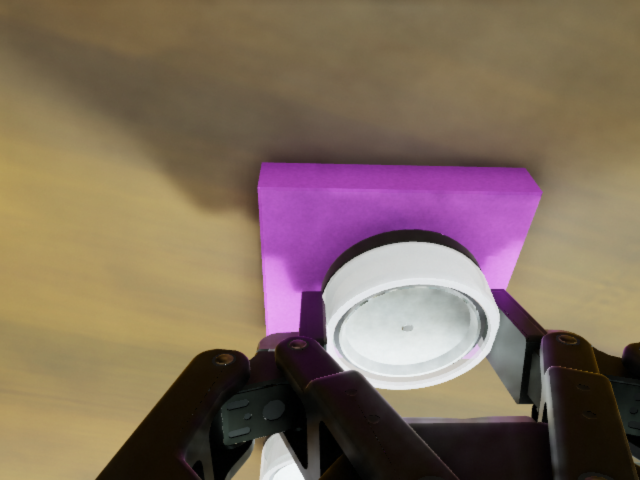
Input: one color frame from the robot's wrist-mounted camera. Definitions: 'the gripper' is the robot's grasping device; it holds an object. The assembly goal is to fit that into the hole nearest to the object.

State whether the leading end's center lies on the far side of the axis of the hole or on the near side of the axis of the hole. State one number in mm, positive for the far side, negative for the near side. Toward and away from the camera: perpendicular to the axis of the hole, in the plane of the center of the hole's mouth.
-11.6

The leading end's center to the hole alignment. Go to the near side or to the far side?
Far side

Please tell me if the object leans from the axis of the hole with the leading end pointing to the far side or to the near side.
Near side
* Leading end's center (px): [399, 290]
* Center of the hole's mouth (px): [401, 289]
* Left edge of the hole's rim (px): [327, 303]
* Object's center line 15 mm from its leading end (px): [406, 321]
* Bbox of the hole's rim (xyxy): [325, 229, 478, 339]
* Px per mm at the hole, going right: 2.5
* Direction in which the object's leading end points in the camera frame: [-0.02, -0.64, 0.77]
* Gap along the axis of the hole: 11.5 mm
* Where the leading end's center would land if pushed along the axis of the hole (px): [395, 269]
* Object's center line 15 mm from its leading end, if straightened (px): [406, 320]
